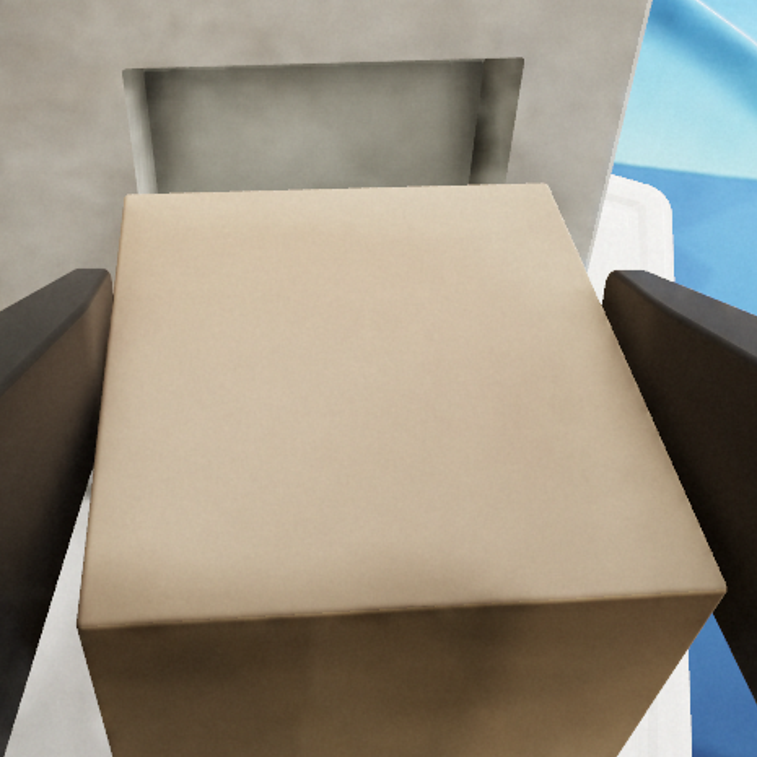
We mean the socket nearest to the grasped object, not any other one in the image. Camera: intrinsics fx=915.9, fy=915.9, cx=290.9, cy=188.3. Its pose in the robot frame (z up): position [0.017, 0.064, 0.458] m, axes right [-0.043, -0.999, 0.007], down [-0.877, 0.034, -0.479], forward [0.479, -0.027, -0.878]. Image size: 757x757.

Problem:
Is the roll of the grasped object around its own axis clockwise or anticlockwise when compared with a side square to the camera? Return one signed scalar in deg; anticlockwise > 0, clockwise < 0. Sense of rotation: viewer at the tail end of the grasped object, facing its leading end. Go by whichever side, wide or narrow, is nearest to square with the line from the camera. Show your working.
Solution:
Across its leading end, its midline runs from [141, 337] to [511, 323]
Square to the camera, that would run from [145, 353] to [514, 306]
So it's rolled about 8° clockwise
=> -8
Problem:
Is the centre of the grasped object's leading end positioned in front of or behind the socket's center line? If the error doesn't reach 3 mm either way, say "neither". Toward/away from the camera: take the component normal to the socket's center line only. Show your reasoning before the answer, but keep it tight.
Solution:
Leading end at [329, 330], socket at [322, 222]
Gap along the axis ≈ 16.9 mm
Pushed straight in, it lands at [321, 260]
Its miss has a component of 37.8 px away from the viewer
Scale that way ≈ 4.54 px/mm
Offset = 37.8 / 4.54 = 8.3 mm
=> Behind
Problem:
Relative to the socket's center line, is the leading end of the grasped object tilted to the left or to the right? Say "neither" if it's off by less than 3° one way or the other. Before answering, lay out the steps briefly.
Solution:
Leading end at [329, 330]
50 mm back along its center line: [371, 655]
If it were straight, that would be at [362, 642]
The difference has a component of 8.2 px to the right
At about 8.71 px/mm, that's 8.2 / 8.71 = 0.9 mm
Its tail end leans asin(0.9 / 50) = 1° that way, so its leading end points to the left
=> neither
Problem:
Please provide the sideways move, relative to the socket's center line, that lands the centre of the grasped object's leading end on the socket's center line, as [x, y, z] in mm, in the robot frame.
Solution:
[3.6, -0.1, 7.6]
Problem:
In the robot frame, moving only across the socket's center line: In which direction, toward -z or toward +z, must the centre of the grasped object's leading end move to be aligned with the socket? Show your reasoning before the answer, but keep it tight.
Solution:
Move to the right ≈ 0.8 mm, along [0.04, -1.00, 0.08]
Move away from the viewer ≈ -8.3 mm, along [-0.43, -0.09, -0.90]
z: 0.8 × 0.08 + -8.3 × -0.9 = 7.5 mm
=> +z
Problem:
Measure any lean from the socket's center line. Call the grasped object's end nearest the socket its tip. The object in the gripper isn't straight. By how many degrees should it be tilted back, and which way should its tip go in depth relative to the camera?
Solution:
4°, tip away from the camera
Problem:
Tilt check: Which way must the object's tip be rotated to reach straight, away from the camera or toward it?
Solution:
The tip must be rotated 4° away from the camera.
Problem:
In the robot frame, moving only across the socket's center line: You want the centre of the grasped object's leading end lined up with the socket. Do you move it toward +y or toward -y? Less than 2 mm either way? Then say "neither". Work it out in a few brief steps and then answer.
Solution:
Move to the right ≈ 0.8 mm, along [0.04, -1.00, 0.08]
Move away from the viewer ≈ -8.3 mm, along [-0.43, -0.09, -0.90]
y: 0.8 × -1.0 + -8.3 × -0.09 = -0.1 mm
=> neither
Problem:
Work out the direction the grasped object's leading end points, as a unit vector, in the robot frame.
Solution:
[0.93, 0.02, -0.37]
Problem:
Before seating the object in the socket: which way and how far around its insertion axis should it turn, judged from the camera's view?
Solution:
counterclockwise 2°
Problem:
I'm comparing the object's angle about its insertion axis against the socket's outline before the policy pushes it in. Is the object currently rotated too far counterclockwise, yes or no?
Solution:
No.
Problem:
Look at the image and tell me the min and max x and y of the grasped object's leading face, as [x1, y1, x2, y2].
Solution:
[123, 181, 548, 448]
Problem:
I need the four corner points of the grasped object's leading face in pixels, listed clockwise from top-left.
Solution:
[123, 192], [548, 181], [483, 433], [155, 448]
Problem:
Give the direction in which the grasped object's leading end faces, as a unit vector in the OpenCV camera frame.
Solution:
[-0.07, -0.64, 0.77]
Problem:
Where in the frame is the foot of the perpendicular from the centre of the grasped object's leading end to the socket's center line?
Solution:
[330, 290]
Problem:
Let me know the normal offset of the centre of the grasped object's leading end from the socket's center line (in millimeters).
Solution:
8.4 mm
